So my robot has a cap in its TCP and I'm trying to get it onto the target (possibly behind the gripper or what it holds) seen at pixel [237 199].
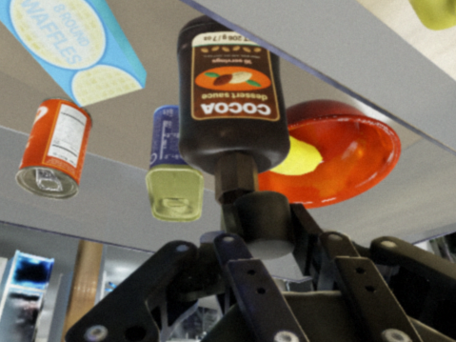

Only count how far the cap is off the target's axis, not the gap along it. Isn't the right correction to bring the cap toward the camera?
No

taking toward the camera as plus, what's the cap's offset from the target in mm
+5 mm

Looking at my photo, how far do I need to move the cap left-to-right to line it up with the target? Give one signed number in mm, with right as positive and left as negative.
-12 mm
